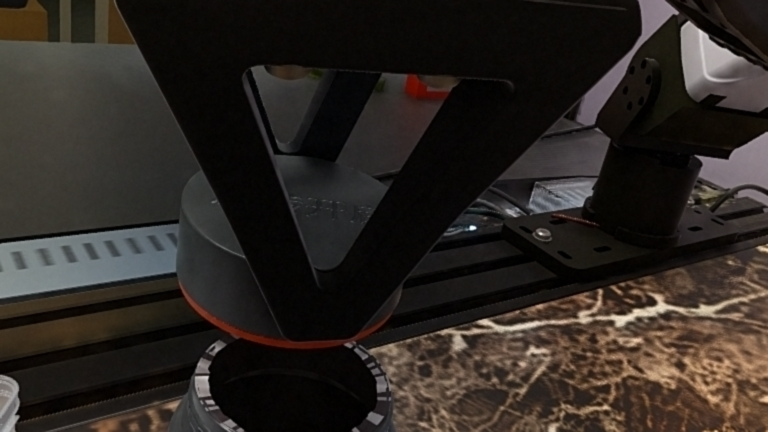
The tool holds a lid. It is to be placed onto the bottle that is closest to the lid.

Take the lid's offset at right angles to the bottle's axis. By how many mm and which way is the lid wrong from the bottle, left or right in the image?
4.5 mm left
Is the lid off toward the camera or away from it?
away
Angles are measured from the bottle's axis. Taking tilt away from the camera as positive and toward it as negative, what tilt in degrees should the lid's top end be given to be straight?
+5°
